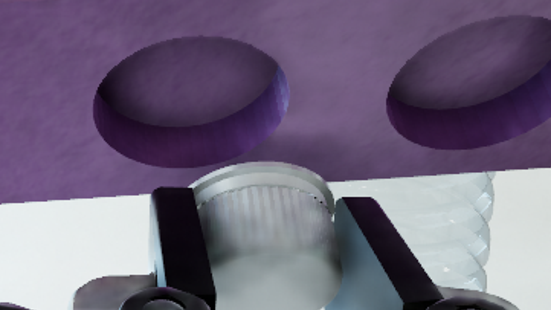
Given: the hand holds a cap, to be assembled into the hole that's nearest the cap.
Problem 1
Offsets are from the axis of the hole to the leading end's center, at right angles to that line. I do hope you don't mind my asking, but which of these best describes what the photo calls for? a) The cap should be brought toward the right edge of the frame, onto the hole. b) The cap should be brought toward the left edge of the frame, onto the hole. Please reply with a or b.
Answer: b
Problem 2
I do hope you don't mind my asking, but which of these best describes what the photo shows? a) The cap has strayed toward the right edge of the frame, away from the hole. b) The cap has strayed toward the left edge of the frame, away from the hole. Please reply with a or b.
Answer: a
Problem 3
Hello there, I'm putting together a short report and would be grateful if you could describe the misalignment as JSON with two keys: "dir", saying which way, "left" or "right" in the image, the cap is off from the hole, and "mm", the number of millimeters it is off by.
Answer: {"dir": "right", "mm": 7.7}
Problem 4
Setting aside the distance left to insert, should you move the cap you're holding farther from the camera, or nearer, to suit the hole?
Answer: Nearer
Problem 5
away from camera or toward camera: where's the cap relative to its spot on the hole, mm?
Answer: away from camera, 15.0 mm
